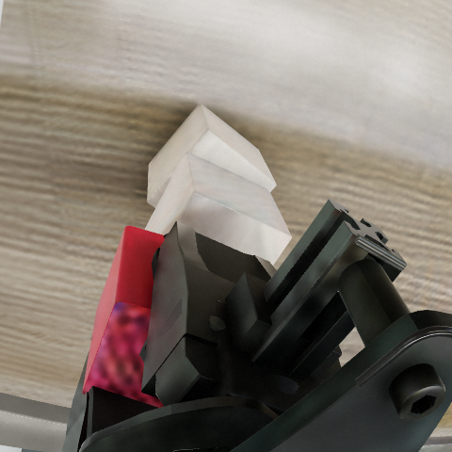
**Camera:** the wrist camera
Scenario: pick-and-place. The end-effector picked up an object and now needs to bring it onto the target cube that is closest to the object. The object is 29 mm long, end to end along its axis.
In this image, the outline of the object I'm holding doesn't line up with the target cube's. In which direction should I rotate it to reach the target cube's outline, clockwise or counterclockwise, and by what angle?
Clockwise, 7°.
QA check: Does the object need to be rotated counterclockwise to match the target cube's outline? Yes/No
No
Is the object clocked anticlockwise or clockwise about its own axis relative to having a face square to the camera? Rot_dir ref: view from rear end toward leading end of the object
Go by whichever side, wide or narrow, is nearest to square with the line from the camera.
clockwise
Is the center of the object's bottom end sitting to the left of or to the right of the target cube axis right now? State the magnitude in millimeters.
14 mm left
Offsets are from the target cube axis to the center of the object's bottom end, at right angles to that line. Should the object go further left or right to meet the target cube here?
right
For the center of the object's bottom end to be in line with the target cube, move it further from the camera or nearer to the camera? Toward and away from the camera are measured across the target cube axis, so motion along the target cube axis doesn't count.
nearer
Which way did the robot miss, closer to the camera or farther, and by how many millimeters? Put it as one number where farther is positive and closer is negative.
+2 mm
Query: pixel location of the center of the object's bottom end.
(163, 285)
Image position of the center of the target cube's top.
(217, 262)
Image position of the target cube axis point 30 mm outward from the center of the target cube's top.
(232, 340)
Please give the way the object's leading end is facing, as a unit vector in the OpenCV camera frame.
[0.03, -0.50, 0.87]
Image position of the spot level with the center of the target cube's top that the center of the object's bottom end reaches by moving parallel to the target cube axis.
(163, 275)
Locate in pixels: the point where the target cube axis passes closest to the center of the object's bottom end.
(219, 272)
